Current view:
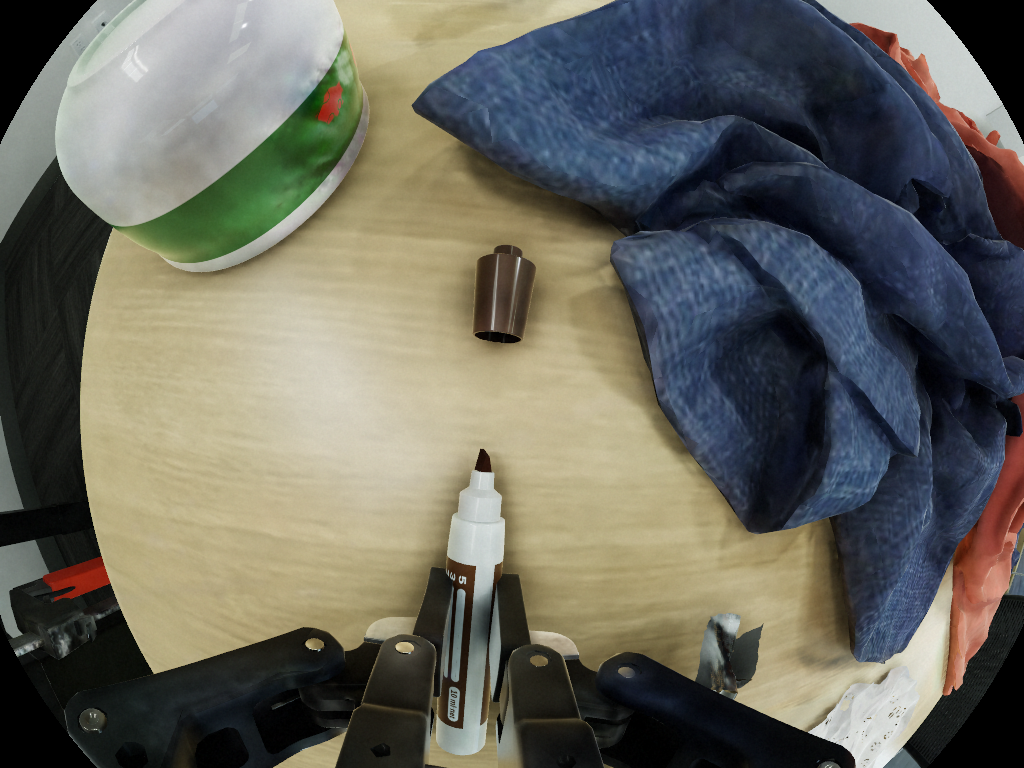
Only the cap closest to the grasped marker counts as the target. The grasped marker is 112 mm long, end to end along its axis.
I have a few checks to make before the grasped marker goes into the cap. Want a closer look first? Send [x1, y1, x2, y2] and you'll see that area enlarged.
[290, 200, 620, 530]
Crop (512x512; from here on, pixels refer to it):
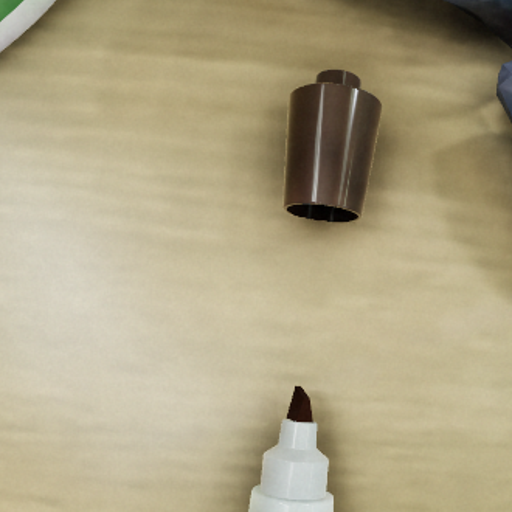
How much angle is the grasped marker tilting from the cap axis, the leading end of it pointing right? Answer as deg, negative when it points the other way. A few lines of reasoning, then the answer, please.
Leading end at [301, 386]
20 mm back along its center line: [292, 488]
If it were straight, that would be at [291, 488]
The difference has a component of 0.9 px right
At about 5.21 px/mm, that's 0.9 / 5.21 = 0.2 mm
Its tail end leans asin(0.2 / 20) = 1° that way, so its leading end points left
=> -1
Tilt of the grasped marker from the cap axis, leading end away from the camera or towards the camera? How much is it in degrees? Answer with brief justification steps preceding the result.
Leading end at [301, 386]
20 mm back along its center line: [292, 488]
If it were straight, that would be at [291, 488]
The difference has a component of 0.4 px towards the camera
At about 1.2 px/mm, that's 0.4 / 1.2 = 0.3 mm
Its tail end leans asin(0.3 / 20) = 1° that way, so its leading end points away from the camera
=> 1 degree away
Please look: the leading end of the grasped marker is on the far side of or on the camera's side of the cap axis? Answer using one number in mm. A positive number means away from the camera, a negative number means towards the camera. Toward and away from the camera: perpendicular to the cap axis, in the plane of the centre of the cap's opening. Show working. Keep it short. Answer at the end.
Leading end at [301, 386], cap at [322, 213]
Gap along the axis ≈ 33.3 mm
Pushed straight in, it lands at [321, 215]
Its miss has a component of 2.2 px away from the camera
Scale that way ≈ 1.12 px/mm
Offset = 2.2 / 1.12 = 2.0 mm
=> 2.0
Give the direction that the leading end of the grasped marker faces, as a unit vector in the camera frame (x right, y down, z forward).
[0.10, -0.99, 0.12]
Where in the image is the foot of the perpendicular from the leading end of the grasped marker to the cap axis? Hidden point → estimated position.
[302, 387]
